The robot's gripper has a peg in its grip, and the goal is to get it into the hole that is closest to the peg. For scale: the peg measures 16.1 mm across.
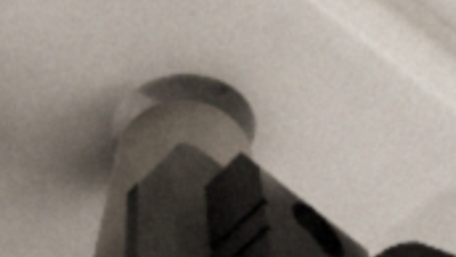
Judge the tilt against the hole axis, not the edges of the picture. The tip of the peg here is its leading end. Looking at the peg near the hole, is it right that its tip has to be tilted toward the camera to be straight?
Yes

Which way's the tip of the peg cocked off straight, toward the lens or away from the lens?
Away

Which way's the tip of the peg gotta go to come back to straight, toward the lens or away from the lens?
Toward

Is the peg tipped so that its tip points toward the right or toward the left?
Its tip points toward the right.

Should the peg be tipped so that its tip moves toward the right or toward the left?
Its tip should move toward the left.
